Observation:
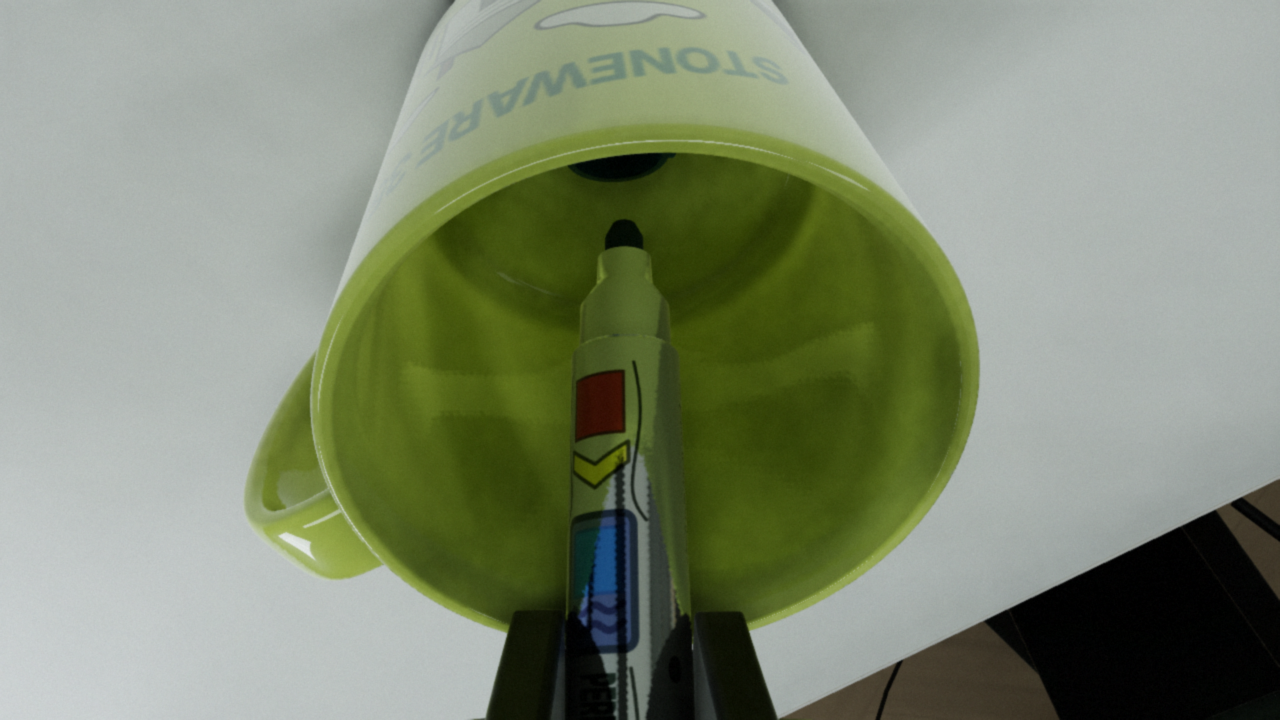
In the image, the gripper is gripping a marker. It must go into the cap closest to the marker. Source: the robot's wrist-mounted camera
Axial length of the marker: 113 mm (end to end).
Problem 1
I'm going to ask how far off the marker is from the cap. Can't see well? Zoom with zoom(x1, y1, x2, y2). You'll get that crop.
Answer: zoom(480, 0, 830, 350)
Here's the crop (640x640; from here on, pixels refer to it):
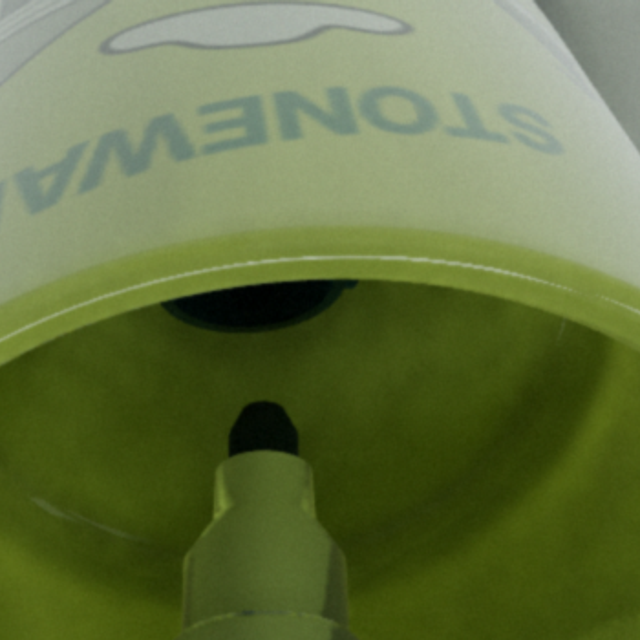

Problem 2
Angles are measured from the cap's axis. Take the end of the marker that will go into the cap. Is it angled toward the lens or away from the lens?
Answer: Away from the lens

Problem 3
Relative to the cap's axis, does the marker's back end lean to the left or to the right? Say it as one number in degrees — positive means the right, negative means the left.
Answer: -3

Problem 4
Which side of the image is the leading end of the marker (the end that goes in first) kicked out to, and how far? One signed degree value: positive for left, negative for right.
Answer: -3°

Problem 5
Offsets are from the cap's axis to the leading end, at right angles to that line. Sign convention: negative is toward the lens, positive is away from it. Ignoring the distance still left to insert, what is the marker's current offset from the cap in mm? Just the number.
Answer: 3.4

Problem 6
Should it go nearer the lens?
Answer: Yes
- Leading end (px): (263, 404)
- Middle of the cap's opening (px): (251, 285)
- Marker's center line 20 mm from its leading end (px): (265, 601)
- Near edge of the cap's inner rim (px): (247, 240)
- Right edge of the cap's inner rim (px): (333, 278)
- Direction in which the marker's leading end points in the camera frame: [-0.02, -0.92, 0.39]

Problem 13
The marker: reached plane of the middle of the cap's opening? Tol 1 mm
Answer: No
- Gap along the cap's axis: 10.6 mm
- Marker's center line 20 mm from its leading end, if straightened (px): (279, 606)
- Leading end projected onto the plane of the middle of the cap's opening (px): (254, 303)
